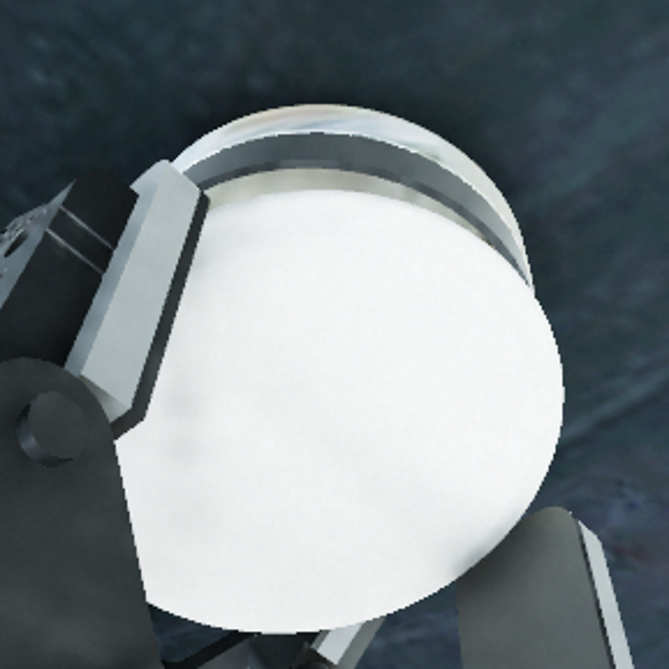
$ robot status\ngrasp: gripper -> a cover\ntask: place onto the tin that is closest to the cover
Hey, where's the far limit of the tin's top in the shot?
(302, 497)
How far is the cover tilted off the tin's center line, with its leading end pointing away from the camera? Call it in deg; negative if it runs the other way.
10
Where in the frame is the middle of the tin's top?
(318, 351)
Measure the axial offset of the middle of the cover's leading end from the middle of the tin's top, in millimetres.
22.4 mm
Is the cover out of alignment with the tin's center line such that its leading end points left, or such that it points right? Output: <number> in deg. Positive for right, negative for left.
-10
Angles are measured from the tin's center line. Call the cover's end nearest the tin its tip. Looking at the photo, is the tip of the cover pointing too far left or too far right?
It's pointing too far left.
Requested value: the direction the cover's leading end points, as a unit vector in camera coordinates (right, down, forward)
[-0.12, -0.37, 0.92]
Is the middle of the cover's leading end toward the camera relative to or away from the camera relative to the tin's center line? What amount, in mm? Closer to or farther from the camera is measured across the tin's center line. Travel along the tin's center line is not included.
Toward, 5.2 mm
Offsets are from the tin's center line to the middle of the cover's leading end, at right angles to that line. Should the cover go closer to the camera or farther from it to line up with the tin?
Farther
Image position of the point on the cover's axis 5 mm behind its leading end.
(311, 451)
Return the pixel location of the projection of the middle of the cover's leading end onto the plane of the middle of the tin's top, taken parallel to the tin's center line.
(319, 327)
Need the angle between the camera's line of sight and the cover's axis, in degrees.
38°
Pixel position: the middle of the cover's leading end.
(307, 428)
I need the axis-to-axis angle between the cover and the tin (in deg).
14°
